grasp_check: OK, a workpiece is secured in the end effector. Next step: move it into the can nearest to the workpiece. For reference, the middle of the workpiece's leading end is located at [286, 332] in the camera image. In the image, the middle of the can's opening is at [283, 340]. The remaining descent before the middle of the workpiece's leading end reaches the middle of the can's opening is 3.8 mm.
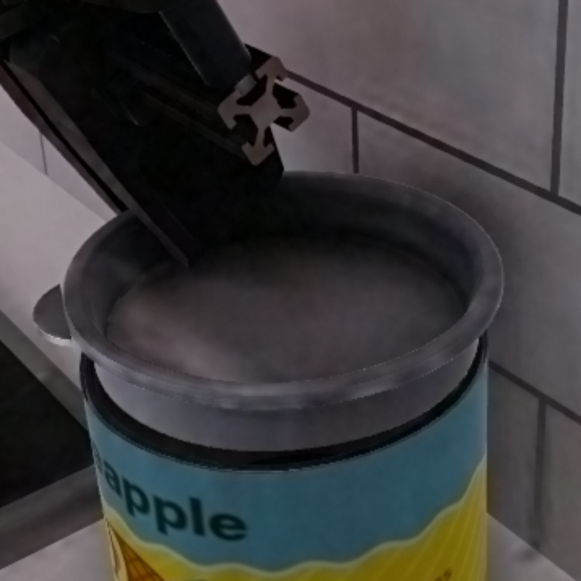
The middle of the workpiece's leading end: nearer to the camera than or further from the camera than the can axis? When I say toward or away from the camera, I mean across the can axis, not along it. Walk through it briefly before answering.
Lower end at [286, 332], can at [283, 340]
Gap along the axis ≈ 3.8 mm
Pushed straight in, it lands at [288, 352]
Its miss has a component of 12.0 px nearer to the camera
Scale that way ≈ 3.61 px/mm
Offset = 12.0 / 3.61 = 3.3 mm
Answer: Nearer

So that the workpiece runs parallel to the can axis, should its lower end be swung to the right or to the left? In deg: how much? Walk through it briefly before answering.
Lower end at [286, 332]
10 mm back along its center line: [283, 277]
If it were straight, that would be at [282, 277]
The difference has a component of 1.6 px to the right
At about 6.63 px/mm, that's 1.6 / 6.63 = 0.2 mm
Its rear end leans asin(0.2 / 10) = 1° that way, so its lower end points to the left
Answer: 1 degree right

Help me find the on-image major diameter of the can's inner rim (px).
383

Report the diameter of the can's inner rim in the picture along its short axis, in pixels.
216

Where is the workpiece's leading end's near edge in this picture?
[297, 455]

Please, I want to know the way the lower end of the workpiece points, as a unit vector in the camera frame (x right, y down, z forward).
[0.03, 0.89, 0.46]

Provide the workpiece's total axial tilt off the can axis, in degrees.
1

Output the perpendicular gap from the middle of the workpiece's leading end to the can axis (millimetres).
3.4
